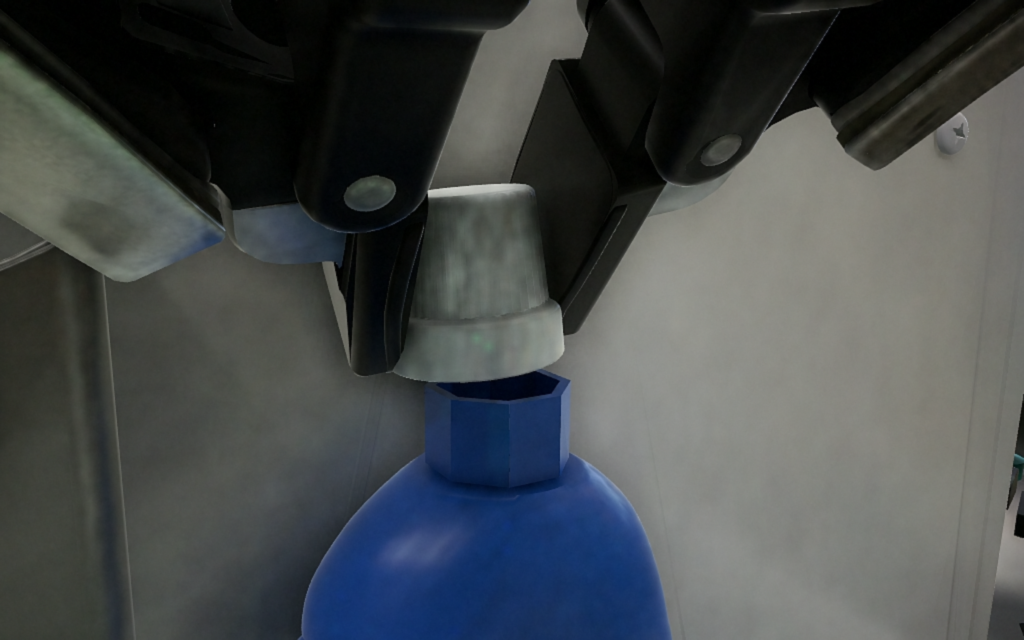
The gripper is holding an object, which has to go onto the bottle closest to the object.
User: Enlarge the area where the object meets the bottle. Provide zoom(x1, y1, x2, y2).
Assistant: zoom(350, 160, 690, 500)
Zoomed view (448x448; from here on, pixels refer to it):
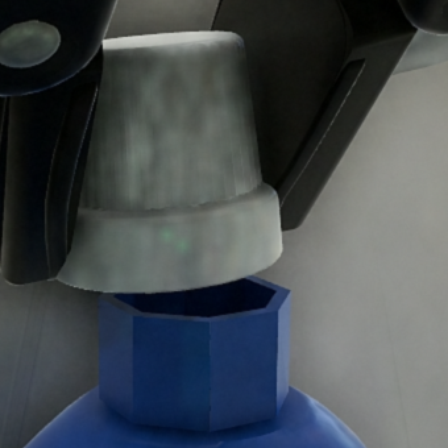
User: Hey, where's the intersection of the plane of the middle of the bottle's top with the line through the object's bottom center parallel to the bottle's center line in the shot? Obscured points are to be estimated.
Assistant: (166, 279)
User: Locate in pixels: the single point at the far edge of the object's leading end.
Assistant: (167, 230)
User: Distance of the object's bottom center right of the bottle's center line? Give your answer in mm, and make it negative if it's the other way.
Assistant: -3.2
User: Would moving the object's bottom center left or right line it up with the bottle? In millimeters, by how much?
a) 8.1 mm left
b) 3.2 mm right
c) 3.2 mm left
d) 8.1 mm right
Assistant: b
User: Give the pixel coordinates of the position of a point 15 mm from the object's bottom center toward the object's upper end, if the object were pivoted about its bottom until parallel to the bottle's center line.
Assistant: (166, 121)
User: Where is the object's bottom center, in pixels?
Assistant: (166, 260)
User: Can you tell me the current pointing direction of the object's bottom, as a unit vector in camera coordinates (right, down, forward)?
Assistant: [0.09, 0.97, 0.24]
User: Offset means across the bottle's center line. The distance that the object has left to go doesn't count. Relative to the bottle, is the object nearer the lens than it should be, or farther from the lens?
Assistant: Farther
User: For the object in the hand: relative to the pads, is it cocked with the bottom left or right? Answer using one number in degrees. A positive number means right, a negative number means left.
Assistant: -1
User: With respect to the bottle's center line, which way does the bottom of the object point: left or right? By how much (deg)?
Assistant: right, 6 deg
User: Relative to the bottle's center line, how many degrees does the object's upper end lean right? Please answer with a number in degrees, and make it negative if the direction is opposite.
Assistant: -6
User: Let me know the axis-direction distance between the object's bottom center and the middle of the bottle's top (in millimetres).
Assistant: 2.2 mm
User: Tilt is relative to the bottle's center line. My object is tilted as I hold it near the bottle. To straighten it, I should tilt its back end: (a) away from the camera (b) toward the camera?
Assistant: a
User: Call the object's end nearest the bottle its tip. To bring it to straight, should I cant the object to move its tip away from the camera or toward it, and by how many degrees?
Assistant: Tip toward the camera, 3°
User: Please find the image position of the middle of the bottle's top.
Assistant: (196, 293)
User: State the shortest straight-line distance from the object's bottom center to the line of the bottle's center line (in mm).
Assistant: 6.5 mm
